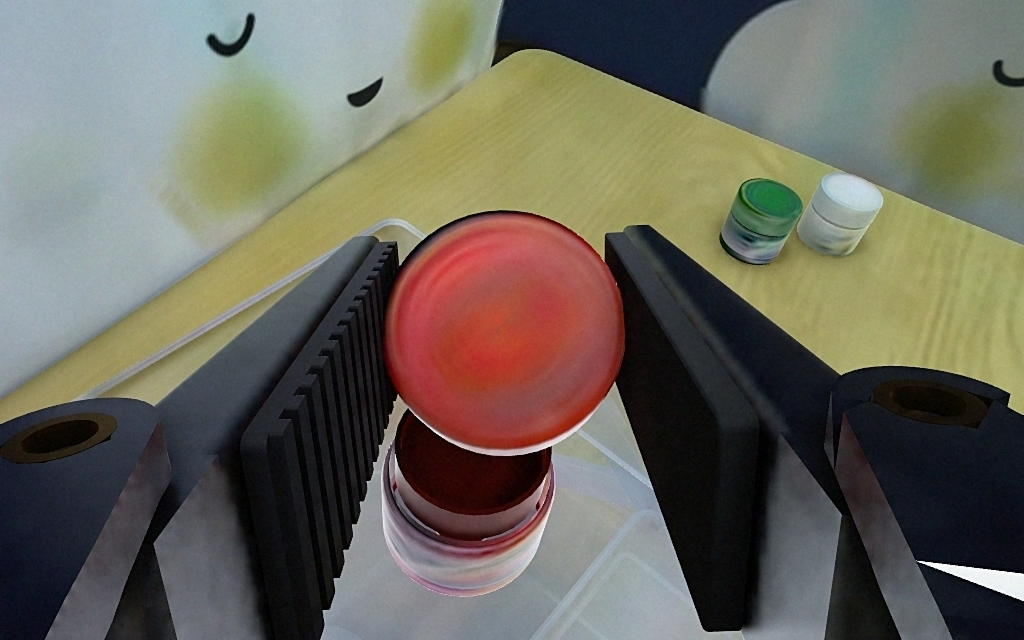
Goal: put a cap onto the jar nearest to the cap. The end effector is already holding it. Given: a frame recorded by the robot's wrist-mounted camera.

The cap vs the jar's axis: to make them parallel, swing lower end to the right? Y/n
no
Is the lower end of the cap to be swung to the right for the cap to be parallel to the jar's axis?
no
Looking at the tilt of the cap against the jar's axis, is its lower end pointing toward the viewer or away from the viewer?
away
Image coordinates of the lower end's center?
(504, 341)
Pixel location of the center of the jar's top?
(474, 442)
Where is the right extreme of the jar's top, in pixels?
(552, 454)
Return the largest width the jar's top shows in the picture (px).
158 px
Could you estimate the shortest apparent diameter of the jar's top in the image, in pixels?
135 px
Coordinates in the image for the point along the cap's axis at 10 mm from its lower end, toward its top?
(503, 327)
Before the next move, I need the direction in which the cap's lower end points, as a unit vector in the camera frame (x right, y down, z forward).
[0.01, 0.23, 0.97]
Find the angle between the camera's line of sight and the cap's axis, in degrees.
12°
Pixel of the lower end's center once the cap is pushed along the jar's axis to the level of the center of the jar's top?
(487, 441)
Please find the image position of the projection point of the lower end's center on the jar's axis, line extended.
(488, 342)
